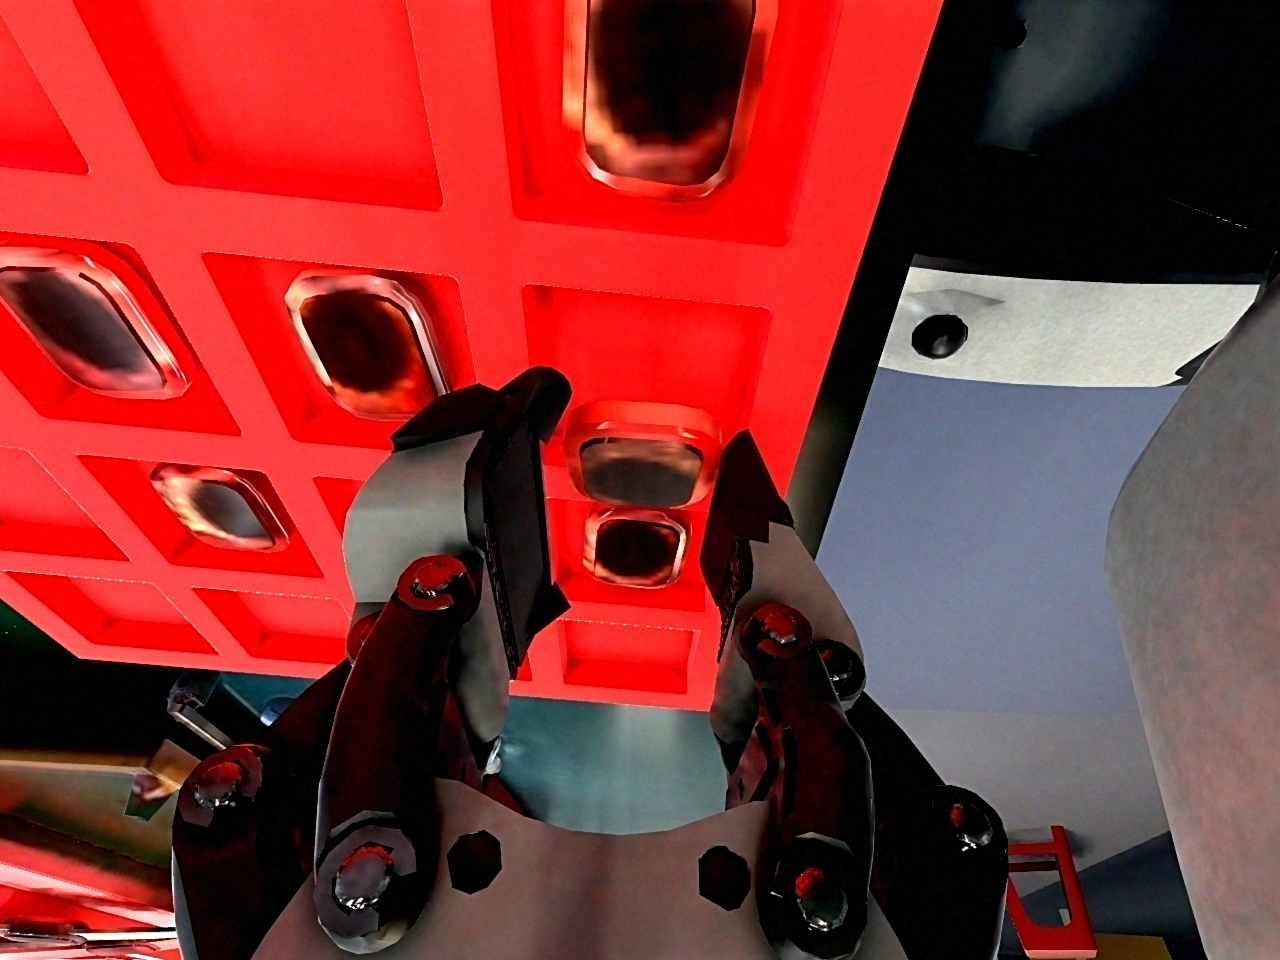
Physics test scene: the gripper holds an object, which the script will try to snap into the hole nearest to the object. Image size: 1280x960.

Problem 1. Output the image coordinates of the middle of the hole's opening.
(642, 396)
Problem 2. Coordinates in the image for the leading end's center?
(642, 440)
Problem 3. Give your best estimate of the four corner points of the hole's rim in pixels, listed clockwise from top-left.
(521, 283), (781, 307), (734, 483), (534, 466)
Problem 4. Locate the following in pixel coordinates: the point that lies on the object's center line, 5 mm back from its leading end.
(641, 460)
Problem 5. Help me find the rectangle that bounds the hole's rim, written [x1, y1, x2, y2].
[521, 283, 781, 483]
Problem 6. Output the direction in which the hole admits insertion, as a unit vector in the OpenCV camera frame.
[0.05, -0.72, 0.69]
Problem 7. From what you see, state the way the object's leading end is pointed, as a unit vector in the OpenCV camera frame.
[0.06, -0.91, 0.41]
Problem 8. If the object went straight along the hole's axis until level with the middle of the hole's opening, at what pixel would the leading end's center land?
(644, 407)
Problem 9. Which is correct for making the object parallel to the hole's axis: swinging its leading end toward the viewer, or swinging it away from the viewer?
Away
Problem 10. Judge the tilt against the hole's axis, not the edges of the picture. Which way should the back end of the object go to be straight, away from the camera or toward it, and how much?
Toward the camera, 19 degrees.
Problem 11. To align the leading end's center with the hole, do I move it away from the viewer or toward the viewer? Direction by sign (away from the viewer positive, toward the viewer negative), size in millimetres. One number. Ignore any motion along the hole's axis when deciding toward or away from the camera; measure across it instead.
-3
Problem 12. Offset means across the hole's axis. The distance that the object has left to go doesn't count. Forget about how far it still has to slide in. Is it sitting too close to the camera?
No
